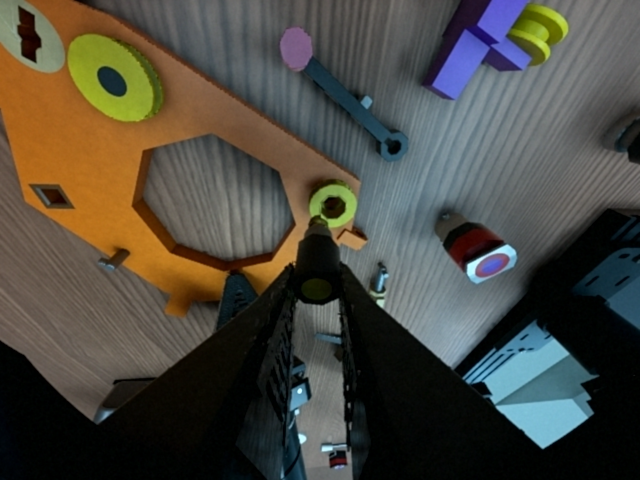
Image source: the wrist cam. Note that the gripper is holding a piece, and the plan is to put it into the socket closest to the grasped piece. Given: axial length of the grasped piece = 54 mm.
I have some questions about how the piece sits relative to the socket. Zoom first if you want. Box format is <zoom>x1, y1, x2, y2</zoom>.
<zoom>230, 170, 350, 290</zoom>
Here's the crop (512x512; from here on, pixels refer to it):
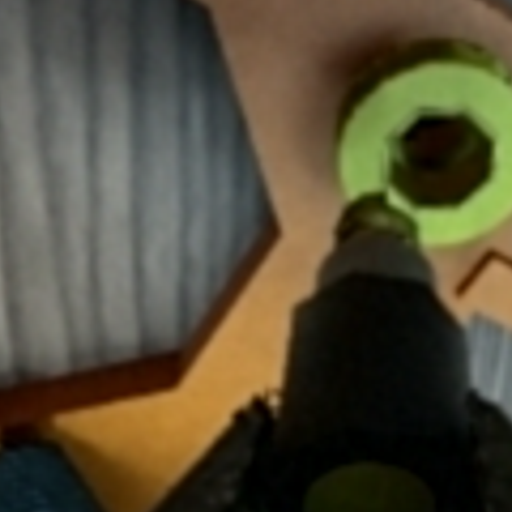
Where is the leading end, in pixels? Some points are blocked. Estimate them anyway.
[377, 223]
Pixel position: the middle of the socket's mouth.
[440, 161]
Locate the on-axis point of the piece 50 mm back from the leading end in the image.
[370, 483]
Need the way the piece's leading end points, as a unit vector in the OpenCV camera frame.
[0.01, -0.58, 0.81]
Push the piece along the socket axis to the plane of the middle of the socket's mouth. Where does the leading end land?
[364, 146]
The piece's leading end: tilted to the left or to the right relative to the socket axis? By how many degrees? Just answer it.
Right, 6°
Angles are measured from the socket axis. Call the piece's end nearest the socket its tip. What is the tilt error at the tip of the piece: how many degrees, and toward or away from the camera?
2° away from the camera
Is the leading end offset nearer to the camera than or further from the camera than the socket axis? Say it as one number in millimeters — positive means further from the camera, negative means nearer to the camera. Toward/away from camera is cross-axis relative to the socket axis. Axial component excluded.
-6.0
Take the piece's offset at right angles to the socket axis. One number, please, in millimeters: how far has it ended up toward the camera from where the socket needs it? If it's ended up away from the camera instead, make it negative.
+6.0 mm
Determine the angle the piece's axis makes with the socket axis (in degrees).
6°
